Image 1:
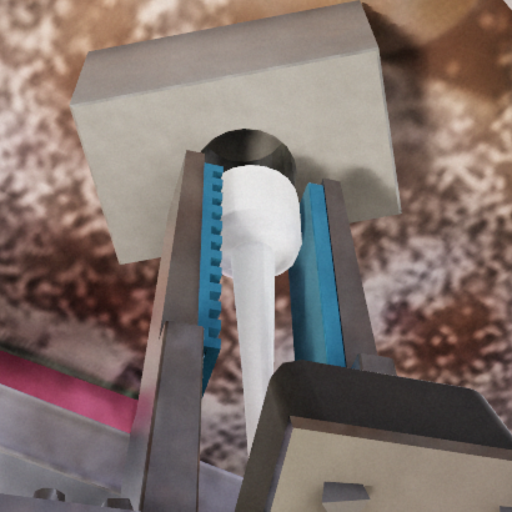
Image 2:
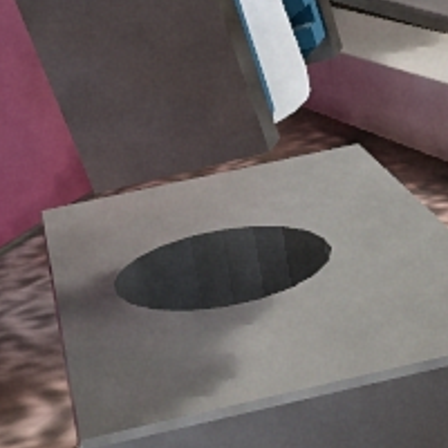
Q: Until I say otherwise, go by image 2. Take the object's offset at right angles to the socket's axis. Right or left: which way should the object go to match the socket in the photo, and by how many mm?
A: Left, 1.9 mm
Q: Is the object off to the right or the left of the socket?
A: It's off to the right.
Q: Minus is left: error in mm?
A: 1.9 mm
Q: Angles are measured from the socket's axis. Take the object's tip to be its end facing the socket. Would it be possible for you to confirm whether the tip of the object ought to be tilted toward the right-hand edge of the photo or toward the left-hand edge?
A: It ought to be tilted toward the left-hand edge.
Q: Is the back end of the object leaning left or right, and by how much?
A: Left, 10°
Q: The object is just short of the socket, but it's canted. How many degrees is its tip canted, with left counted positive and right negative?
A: -10°
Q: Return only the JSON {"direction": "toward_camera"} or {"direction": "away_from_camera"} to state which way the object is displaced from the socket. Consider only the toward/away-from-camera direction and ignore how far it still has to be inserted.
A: {"direction": "toward_camera"}
